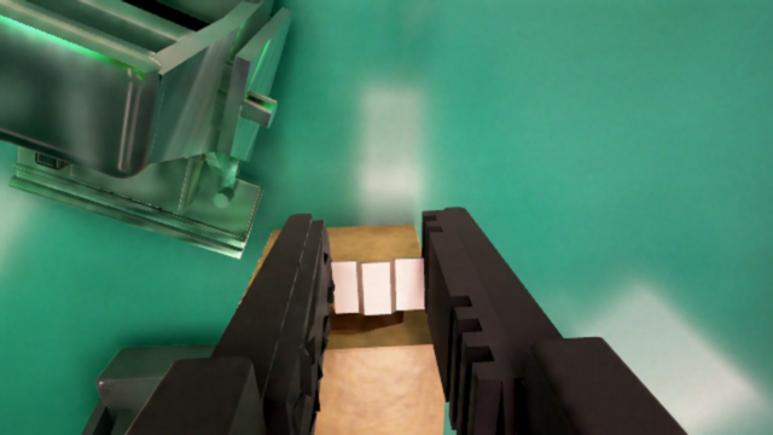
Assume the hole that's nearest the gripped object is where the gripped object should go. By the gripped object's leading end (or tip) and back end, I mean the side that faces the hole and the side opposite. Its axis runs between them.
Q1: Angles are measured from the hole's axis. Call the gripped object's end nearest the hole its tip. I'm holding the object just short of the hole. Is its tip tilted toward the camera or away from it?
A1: Toward the camera.
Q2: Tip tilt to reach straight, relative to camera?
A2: 2° away from the camera.
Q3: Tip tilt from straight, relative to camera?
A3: 2° toward the camera.
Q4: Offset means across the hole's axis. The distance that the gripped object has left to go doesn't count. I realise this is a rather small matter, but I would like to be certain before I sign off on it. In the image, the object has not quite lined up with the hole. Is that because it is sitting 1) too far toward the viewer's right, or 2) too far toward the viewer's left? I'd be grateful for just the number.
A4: 1
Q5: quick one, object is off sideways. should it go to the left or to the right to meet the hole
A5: to the left
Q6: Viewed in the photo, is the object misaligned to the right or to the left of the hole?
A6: Right
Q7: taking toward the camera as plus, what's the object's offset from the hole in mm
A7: +3.5 mm
